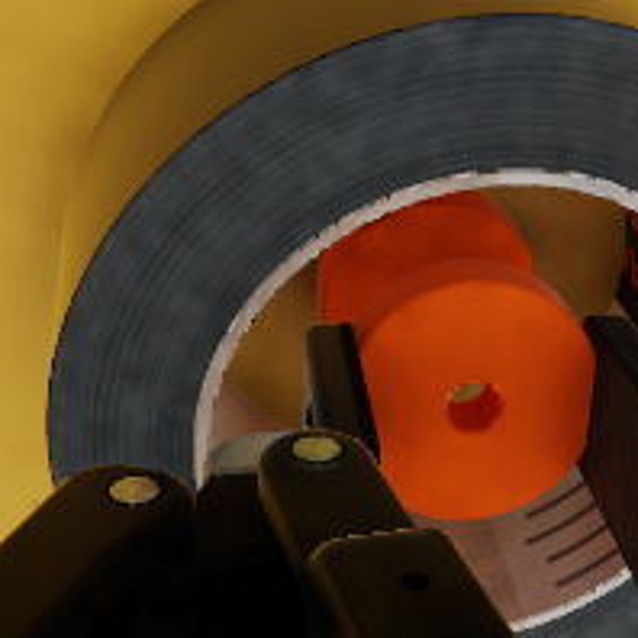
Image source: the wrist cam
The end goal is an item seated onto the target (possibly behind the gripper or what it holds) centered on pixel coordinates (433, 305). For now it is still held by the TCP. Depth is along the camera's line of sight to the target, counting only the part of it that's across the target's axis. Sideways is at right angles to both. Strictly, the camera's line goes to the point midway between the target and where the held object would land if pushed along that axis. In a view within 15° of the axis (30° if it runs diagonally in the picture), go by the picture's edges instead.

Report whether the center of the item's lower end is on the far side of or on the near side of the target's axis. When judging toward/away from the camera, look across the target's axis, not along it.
near side
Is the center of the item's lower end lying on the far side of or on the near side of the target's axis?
near side
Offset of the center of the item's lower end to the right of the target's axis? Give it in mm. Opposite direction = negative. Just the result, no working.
-0.2
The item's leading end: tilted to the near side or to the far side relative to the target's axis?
far side
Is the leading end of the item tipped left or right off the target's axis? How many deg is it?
0°
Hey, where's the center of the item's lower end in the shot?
[461, 376]
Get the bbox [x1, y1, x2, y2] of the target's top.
[323, 205, 538, 397]
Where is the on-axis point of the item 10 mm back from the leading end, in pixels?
[474, 408]
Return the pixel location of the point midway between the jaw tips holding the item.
[463, 379]
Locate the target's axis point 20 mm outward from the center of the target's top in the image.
[461, 372]
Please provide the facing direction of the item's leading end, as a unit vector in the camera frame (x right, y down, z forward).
[-0.01, -0.41, 0.91]
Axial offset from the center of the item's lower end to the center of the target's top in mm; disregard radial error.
28.0 mm
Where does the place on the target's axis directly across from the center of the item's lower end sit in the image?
[474, 403]
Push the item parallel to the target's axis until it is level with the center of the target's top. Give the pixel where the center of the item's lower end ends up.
[421, 281]
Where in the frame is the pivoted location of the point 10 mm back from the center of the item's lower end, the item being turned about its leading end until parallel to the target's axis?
[478, 417]
